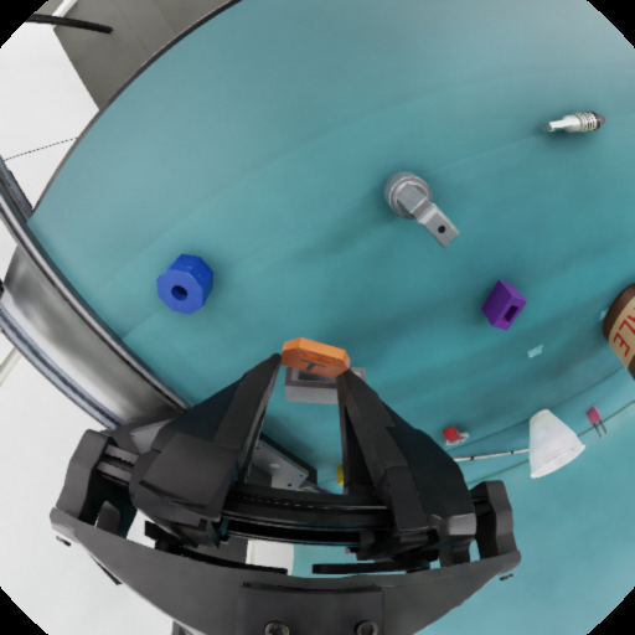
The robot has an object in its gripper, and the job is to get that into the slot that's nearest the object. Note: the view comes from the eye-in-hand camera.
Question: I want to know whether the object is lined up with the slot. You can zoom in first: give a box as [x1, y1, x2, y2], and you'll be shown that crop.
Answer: [210, 290, 360, 440]
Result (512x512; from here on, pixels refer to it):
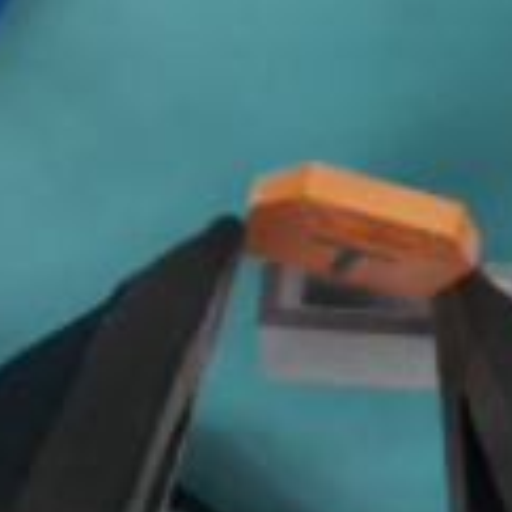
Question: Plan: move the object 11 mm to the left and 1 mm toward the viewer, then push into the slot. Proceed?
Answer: No. That move goes the wrong way. Tilt the object's rear end 6° to the left and 7° away from the viewer, pivoting on its leading end. Roll it 11° anticlockwise, as seen from its rear end. Move the object 11 mm to the right and 1 mm toward the viewer. Then slide it straight in.
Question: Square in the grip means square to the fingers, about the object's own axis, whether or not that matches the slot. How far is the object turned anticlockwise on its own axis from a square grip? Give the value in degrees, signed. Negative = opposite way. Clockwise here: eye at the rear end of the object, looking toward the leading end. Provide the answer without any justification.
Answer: -7
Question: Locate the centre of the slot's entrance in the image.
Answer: [398, 294]
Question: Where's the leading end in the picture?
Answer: [333, 265]
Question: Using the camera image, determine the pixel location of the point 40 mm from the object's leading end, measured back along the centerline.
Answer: [372, 214]
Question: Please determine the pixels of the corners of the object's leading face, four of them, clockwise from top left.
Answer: [247, 226], [425, 276], [419, 302], [239, 252]
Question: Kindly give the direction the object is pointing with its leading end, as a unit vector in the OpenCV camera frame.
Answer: [-0.15, 0.32, 0.93]
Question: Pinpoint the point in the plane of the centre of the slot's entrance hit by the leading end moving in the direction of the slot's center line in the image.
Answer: [332, 273]
